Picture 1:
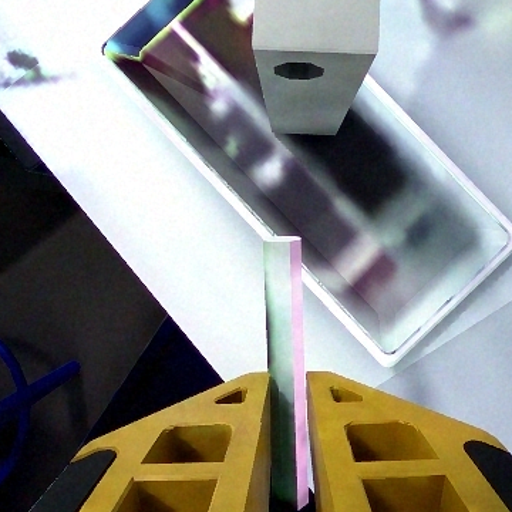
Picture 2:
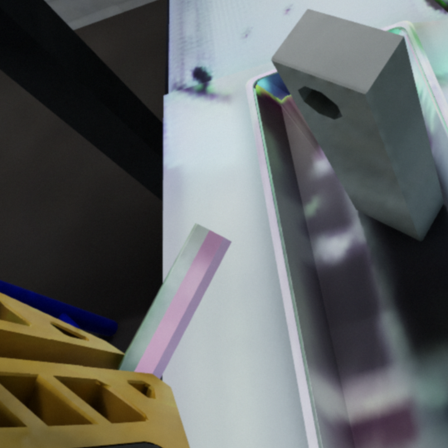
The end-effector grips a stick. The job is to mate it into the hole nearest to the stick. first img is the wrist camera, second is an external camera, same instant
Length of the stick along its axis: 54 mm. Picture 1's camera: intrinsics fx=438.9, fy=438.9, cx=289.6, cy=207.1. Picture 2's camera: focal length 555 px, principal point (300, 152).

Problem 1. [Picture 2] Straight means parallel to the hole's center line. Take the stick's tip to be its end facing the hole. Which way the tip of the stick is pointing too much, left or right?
It points too much to the left.

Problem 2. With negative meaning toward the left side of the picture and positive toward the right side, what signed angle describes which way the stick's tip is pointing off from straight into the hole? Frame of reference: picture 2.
-6.9°

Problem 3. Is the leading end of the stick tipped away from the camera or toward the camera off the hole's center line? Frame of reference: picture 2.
toward

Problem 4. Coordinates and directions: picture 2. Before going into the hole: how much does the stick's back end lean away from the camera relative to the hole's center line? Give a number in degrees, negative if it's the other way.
2.7

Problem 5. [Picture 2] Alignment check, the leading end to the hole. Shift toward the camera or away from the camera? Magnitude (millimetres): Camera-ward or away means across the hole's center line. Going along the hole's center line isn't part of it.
1 mm away
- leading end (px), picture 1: (281, 238)
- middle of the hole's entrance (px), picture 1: (298, 71)
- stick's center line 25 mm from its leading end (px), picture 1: (286, 360)
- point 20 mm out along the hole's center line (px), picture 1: (294, 167)
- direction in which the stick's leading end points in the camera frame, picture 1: [-0.03, -1.00, -0.08]
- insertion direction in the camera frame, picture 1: [0.04, -1.00, 0.03]
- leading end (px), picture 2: (213, 232)
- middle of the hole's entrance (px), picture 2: (319, 103)
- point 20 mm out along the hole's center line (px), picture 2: (267, 180)
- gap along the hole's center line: 35 mm
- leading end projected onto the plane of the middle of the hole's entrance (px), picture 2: (309, 94)
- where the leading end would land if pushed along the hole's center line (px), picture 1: (289, 67)

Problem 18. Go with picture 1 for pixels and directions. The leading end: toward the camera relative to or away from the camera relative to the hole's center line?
toward
